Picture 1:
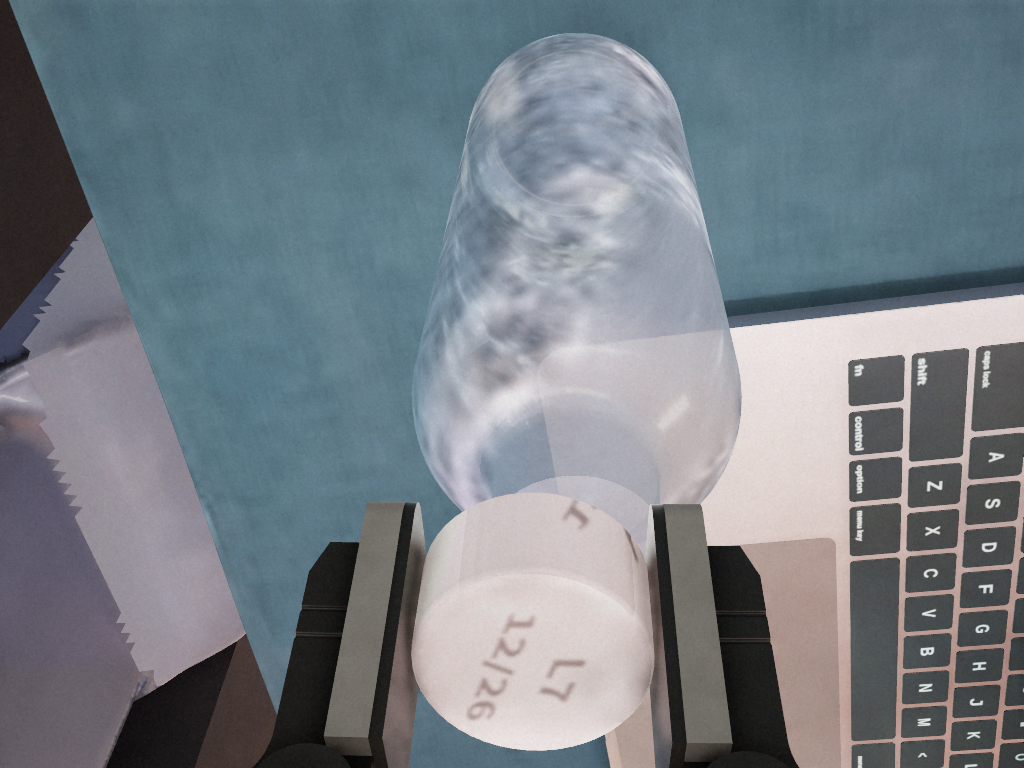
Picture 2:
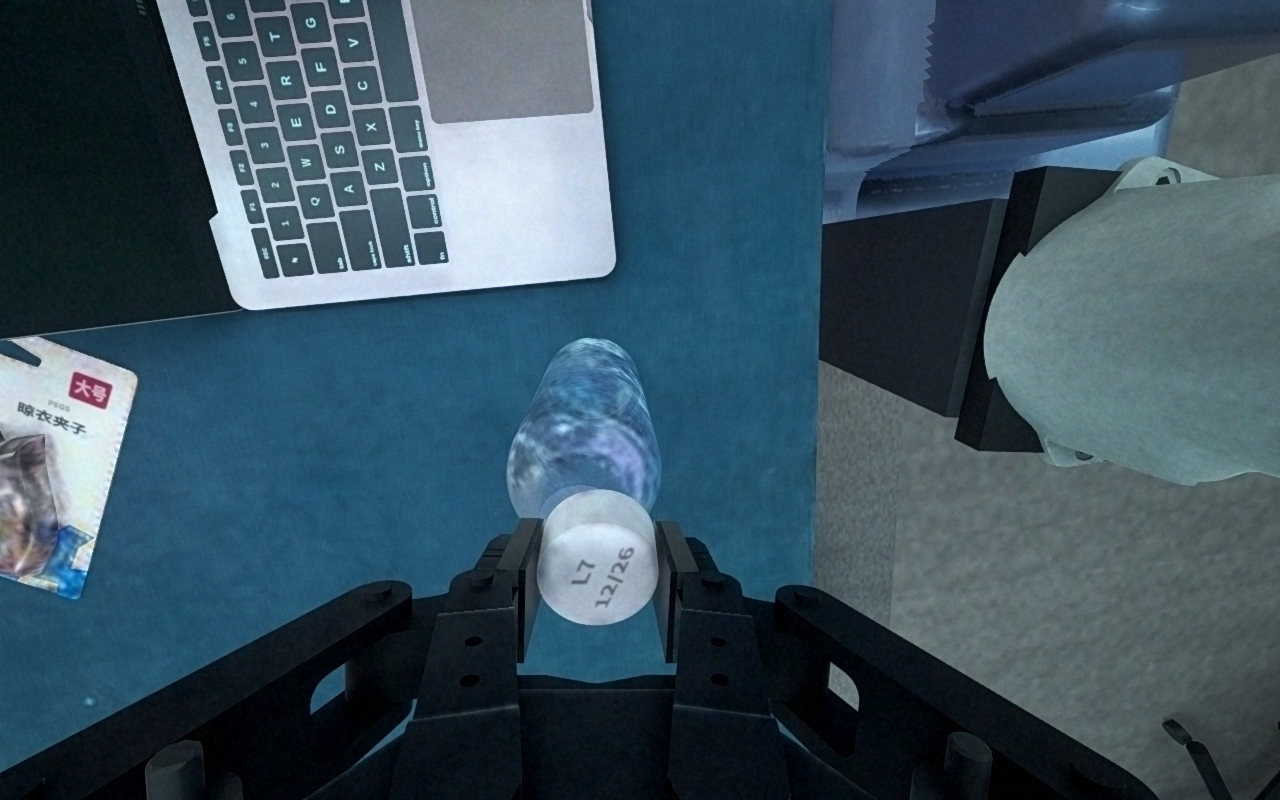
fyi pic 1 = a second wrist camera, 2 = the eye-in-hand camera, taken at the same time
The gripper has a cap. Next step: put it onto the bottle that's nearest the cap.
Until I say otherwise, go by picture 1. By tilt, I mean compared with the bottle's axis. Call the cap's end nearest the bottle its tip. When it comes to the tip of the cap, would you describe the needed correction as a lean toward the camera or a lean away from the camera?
Toward
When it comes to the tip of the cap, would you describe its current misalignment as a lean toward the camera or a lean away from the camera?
Away
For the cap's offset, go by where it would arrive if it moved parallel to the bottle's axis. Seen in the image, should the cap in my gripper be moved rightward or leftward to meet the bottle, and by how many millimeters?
Rightward, 5.6 mm
